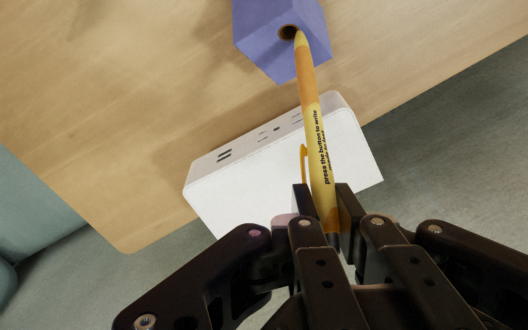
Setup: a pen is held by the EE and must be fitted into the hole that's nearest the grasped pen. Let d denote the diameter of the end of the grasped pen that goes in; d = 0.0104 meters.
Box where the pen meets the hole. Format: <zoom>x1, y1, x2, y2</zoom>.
<zoom>240, 0, 340, 100</zoom>
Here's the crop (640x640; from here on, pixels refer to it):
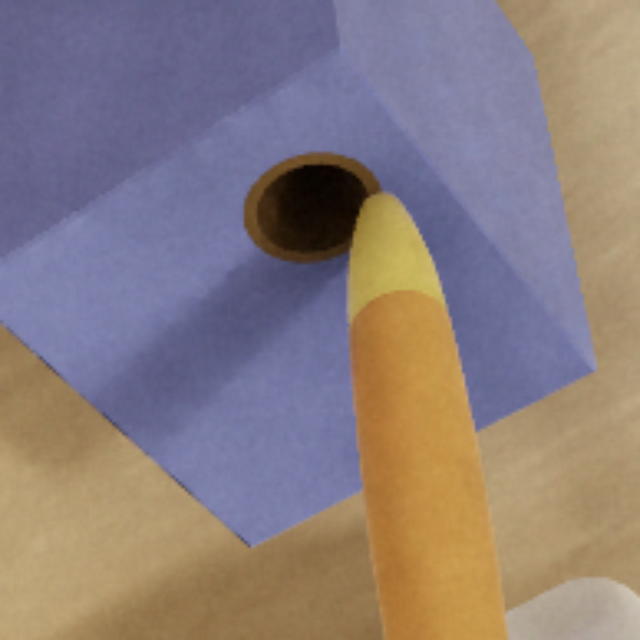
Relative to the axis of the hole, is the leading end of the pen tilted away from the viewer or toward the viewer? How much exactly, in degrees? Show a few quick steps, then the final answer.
Leading end at [380, 207]
50 mm back along its center line: [441, 611]
If it were straight, that would be at [444, 623]
The difference has a component of 11.8 px toward the viewer
At about 7.05 px/mm, that's 11.8 / 7.05 = 1.7 mm
Its tail end leans asin(1.7 / 50) = 2° that way, so its leading end points away from the viewer
=> away, 2°
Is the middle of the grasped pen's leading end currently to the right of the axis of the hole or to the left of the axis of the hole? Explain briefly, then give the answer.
Leading end at [380, 207], hole at [312, 209]
Gap along the axis ≈ 2.1 mm
Pushed straight in, it lands at [378, 192]
Its miss has a component of 67.2 px to the right
Scale that way ≈ 10.37 px/mm
Offset = 67.2 / 10.37 = 6.5 mm
=> right
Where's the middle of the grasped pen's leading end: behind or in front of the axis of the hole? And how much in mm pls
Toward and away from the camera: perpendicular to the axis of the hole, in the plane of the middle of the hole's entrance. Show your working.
Leading end at [380, 207], hole at [312, 209]
Gap along the axis ≈ 2.1 mm
Pushed straight in, it lands at [378, 192]
Its miss has a component of 4.0 px toward the viewer
Scale that way ≈ 7.95 px/mm
Offset = 4.0 / 7.95 = 0.5 mm
=> in front, 0.5 mm
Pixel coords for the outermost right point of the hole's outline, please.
[369, 198]
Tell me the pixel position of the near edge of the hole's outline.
[305, 164]
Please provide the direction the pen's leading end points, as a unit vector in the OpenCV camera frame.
[-0.06, -0.87, 0.48]
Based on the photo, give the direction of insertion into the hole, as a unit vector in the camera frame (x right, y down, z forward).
[-0.07, -0.89, 0.45]
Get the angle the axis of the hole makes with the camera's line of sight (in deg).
43°
